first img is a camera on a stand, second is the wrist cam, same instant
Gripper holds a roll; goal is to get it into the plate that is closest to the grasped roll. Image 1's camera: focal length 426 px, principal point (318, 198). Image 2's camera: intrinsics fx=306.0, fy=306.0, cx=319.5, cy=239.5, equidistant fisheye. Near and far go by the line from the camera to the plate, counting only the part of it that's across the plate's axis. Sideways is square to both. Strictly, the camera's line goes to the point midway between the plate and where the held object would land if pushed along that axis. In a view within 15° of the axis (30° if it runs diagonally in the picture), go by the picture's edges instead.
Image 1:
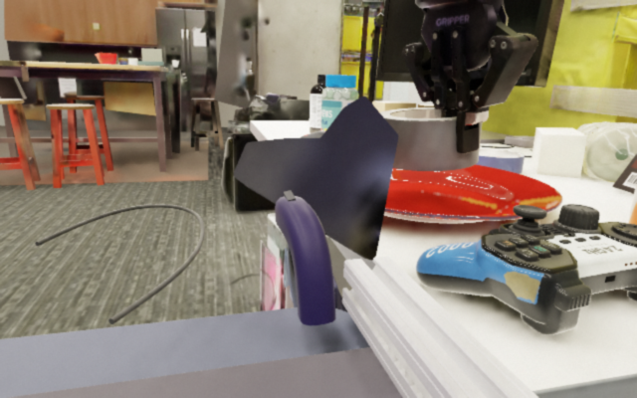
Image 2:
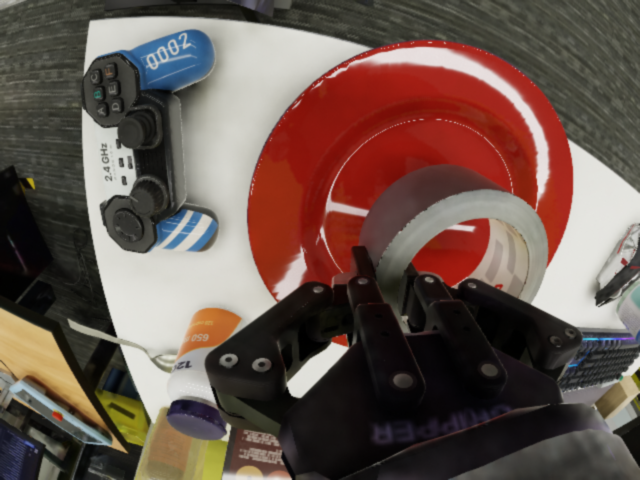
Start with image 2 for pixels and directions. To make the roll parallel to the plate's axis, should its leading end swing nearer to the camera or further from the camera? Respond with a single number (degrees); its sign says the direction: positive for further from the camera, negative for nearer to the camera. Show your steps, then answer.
If it were straight, the roll would be seen about 39° from end-on
It's seen about 35° from end-on
Its tail end leans 39 - 35 = 4° nearer to the camera, so its leading end points further from the camera
Answer: -4

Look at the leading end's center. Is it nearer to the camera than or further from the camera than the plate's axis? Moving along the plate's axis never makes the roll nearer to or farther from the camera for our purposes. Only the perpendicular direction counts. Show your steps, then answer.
Image 2: leading end at (438, 244), plate at (432, 237)
Image 1: leading end at (425, 158), plate at (426, 179)
Let g be the gap along the axis, d the offset away from image 2's camera, and s the offset to the right in image 2
s ≈ 0.8 mm
In image 2 it looks 5.8 mm out along the axis: 0.6 g + 0.8 d = 5.8
In image 1 it looks 21.0 mm out along the axis: 0.98 g + 0.21 d + 0.03 s = 21.0
Solving: g = 23.7 mm, d = -10.5 mm
Answer: nearer

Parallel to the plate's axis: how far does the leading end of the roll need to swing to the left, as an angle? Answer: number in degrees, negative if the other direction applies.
-3

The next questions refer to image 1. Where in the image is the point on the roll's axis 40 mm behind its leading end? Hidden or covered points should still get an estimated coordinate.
(427, 120)

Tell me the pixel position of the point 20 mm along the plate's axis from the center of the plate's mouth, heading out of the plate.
(428, 161)

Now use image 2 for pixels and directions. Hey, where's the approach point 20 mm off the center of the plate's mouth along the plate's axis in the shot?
(442, 252)

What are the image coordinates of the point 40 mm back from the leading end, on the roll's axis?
(464, 278)

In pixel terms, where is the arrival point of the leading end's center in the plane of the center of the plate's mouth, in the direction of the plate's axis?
(427, 226)

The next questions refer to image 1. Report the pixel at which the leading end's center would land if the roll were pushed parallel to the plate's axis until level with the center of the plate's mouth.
(423, 181)
